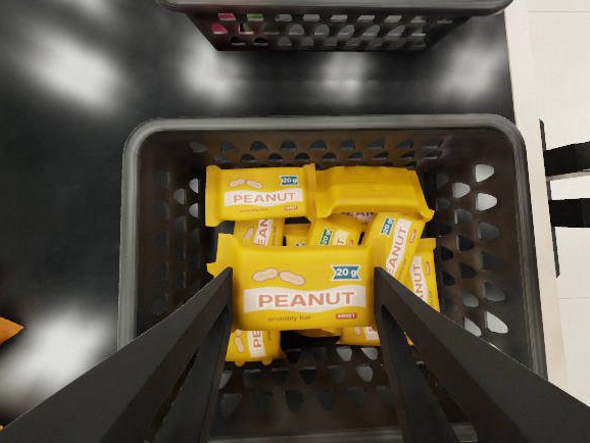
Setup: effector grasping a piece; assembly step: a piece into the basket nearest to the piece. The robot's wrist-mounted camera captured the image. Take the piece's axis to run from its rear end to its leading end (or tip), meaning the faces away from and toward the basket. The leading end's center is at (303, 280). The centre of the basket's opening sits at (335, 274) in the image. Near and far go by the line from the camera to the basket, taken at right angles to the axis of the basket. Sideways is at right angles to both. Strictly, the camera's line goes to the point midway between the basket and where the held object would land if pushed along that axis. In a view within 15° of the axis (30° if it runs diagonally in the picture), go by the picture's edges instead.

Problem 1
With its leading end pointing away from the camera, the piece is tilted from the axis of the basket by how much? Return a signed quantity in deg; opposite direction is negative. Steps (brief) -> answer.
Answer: If it were straight, the piece would be seen about 15° from end-on
It's seen about 22° from end-on
Its rear end leans 22 - 15 = 7° farther from the camera, so its leading end points closer to the camera
Answer: -7
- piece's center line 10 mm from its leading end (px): (304, 290)
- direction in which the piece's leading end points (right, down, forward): [-0.05, -0.04, 1.00]
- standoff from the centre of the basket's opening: 3.7 mm
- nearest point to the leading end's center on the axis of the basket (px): (336, 276)
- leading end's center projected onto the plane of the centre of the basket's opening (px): (302, 278)
